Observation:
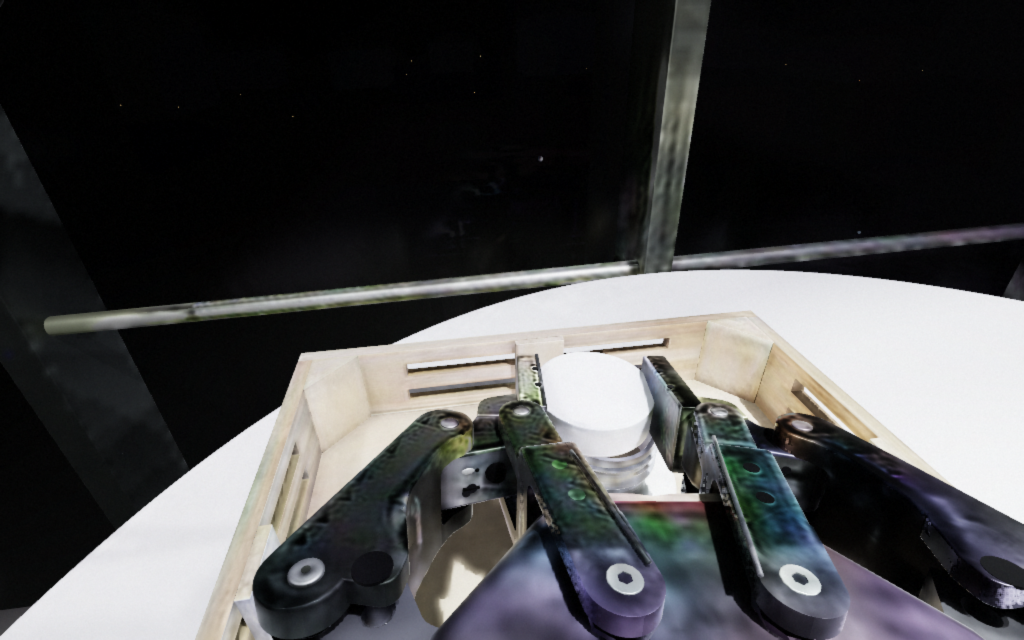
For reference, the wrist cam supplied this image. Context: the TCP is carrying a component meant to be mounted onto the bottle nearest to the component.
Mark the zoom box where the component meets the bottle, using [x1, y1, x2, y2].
[450, 350, 670, 570]
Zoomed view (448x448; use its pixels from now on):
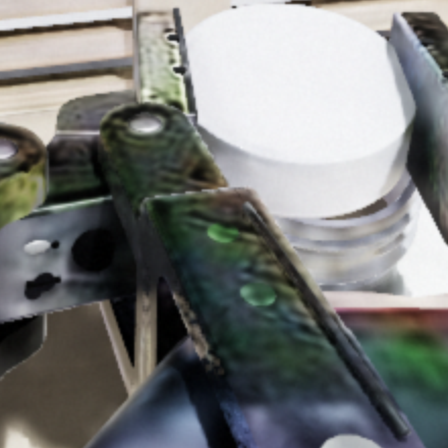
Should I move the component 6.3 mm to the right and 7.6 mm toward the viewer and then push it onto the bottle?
Not yet. That move goes the wrong way. Move the component 6.3 mm to the right and 7.6 mm away from the viewer. Then push it straight on.
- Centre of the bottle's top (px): (320, 151)
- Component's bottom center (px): (285, 128)
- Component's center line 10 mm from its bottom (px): (291, 81)
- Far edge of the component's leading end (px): (294, 55)
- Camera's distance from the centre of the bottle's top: 18.3 cm
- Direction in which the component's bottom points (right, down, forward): [-0.02, 0.85, 0.53]
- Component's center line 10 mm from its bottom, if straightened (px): (289, 81)
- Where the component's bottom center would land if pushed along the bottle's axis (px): (280, 176)
